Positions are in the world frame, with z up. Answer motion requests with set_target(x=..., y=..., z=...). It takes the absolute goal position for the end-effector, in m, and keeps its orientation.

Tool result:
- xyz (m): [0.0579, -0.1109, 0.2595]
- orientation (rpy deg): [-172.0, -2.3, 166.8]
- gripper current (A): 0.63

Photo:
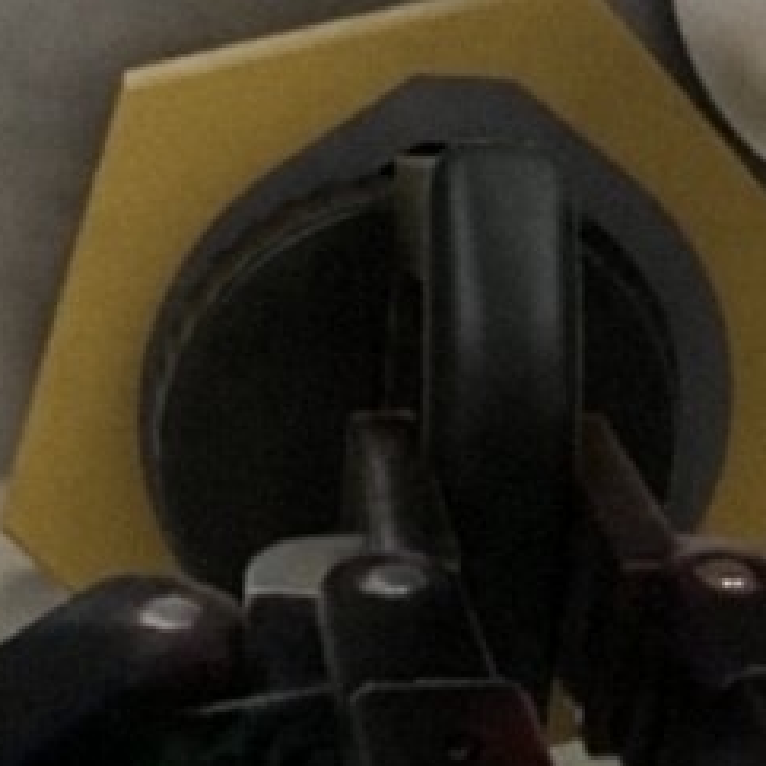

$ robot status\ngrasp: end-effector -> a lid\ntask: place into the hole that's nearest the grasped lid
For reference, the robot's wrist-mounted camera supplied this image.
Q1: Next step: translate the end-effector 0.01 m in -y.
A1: set_target(x=0.0579, y=-0.1209, z=0.2595)
